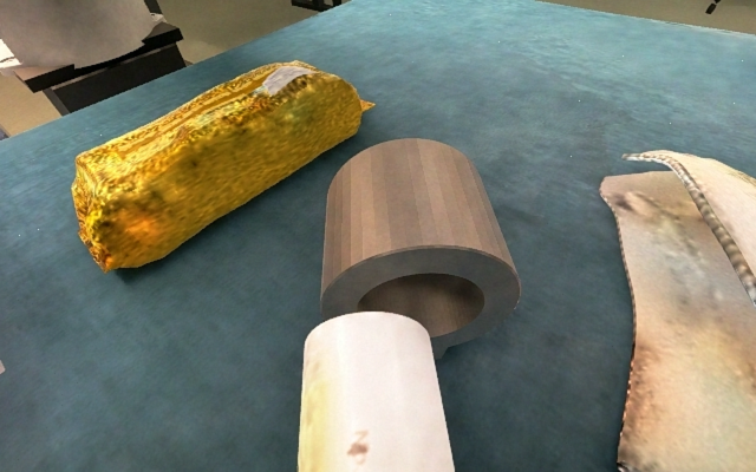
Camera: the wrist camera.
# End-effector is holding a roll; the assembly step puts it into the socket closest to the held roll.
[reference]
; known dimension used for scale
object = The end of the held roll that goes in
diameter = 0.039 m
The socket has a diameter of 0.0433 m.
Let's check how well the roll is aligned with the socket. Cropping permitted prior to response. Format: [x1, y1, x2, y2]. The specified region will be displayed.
[90, 42, 520, 472]
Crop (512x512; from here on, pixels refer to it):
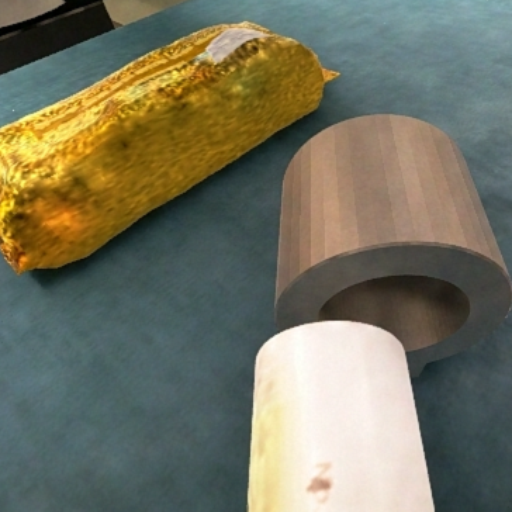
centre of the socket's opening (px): [393, 319]
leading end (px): [330, 354]
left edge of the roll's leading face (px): [258, 360]
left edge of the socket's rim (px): [317, 326]
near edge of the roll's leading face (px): [322, 317]
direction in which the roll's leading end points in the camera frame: [-0.06, -0.75, 0.66]
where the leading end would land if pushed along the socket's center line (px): [329, 319]
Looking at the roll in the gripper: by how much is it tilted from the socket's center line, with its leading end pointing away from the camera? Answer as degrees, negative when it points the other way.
-0.7
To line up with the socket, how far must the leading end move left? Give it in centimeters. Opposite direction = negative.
-1.79
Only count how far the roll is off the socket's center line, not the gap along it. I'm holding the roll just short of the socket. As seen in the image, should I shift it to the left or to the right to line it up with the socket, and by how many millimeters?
To the right, 17.9 mm
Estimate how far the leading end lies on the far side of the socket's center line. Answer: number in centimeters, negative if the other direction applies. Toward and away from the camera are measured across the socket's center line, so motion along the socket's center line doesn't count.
-0.32
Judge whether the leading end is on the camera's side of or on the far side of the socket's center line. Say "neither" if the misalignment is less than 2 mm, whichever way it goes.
camera's side
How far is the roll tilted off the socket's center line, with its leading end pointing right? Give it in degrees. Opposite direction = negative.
-0.7
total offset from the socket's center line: 1.82 cm
